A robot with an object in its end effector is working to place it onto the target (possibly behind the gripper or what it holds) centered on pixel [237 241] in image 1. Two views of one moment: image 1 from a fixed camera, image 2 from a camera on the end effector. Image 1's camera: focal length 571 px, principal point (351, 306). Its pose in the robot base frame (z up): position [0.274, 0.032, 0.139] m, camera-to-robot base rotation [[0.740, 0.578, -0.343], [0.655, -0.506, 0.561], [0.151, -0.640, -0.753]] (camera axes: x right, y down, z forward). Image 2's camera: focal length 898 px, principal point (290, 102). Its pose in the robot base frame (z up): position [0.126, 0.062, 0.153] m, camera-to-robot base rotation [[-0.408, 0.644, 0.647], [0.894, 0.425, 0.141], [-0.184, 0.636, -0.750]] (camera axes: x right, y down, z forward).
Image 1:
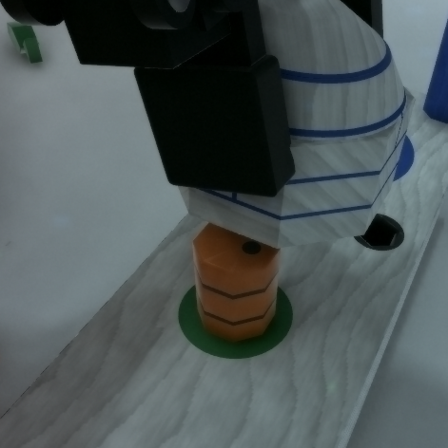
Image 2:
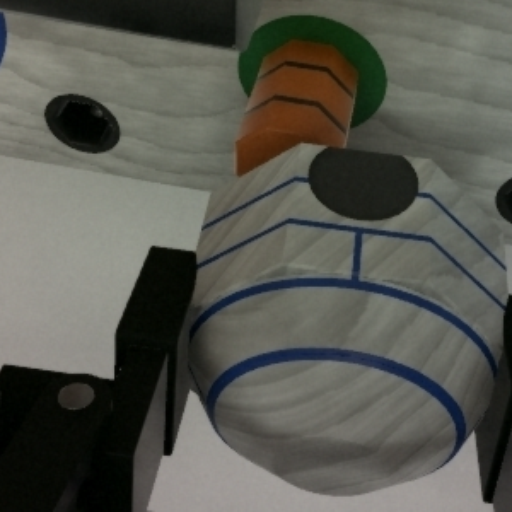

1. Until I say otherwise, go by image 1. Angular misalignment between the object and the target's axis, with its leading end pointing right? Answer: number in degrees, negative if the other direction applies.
-2
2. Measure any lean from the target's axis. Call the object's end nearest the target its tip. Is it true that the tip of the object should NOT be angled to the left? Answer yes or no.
yes
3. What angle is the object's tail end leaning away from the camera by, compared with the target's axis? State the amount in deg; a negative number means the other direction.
3
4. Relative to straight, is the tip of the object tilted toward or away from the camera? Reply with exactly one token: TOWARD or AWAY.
TOWARD
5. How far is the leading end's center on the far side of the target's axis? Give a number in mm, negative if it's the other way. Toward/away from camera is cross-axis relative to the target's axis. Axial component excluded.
8.2
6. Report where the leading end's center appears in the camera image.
(282, 177)
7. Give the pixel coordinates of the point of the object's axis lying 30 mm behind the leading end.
(301, 6)
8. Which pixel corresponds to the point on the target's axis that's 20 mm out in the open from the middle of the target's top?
(237, 150)
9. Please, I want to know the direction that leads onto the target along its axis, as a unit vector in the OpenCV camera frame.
[-0.15, 0.64, 0.75]
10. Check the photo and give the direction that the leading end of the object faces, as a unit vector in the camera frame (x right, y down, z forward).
[-0.18, 0.68, 0.71]
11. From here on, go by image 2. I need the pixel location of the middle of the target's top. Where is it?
(286, 169)
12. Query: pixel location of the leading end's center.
(349, 249)
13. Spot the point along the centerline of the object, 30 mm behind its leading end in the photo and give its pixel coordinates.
(330, 460)
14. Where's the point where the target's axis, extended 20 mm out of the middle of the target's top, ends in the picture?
(256, 280)
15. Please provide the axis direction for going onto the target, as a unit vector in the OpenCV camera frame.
[0.18, -0.64, 0.75]
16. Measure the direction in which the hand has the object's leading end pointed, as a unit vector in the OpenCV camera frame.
[0.12, -0.65, 0.75]
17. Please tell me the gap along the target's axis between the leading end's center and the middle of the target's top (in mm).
9.3 mm
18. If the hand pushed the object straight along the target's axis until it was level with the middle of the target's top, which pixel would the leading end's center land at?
(358, 200)
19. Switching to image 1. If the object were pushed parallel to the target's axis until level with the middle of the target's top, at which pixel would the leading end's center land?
(279, 215)
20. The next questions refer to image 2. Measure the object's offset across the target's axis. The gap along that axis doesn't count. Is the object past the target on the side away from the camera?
Yes
